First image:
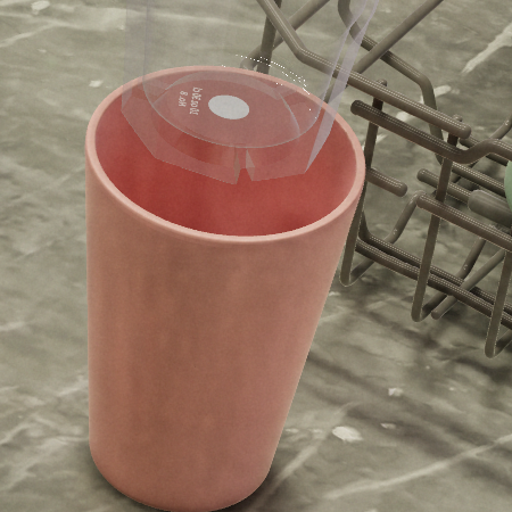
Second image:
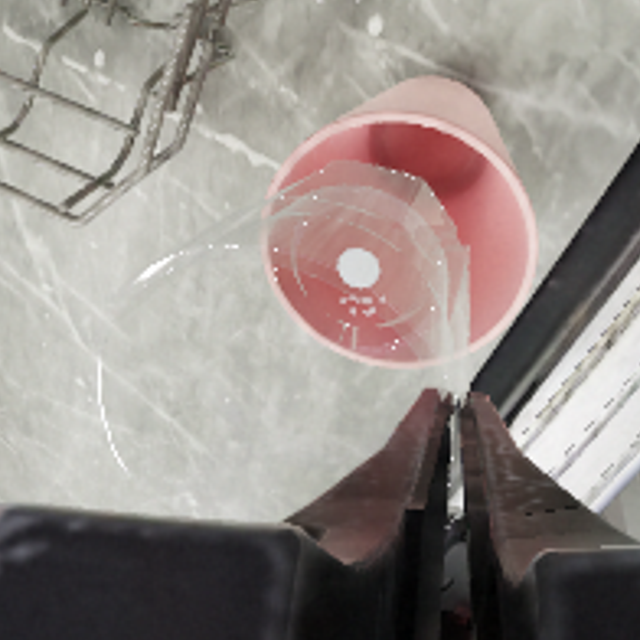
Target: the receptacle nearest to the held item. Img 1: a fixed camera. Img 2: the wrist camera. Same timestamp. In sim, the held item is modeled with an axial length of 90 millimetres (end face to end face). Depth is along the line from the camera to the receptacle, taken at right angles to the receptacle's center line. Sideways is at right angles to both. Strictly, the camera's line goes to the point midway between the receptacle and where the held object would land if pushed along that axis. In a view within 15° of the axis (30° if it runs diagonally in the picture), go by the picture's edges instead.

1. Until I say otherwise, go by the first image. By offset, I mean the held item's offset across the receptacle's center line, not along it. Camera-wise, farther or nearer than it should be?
Farther
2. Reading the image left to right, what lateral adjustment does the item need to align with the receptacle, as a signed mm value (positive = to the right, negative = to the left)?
+1.6 mm
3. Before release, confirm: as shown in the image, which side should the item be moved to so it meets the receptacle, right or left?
Right
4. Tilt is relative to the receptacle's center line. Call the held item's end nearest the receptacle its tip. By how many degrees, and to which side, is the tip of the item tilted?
2° to the left
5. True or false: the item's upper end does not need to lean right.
true
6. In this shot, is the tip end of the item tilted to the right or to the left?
It's tilted to the left.
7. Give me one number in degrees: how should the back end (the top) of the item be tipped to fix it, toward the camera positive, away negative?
+4°
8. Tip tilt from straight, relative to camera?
4° toward the camera.
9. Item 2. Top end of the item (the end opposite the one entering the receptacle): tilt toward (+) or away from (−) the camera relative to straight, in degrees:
-4°
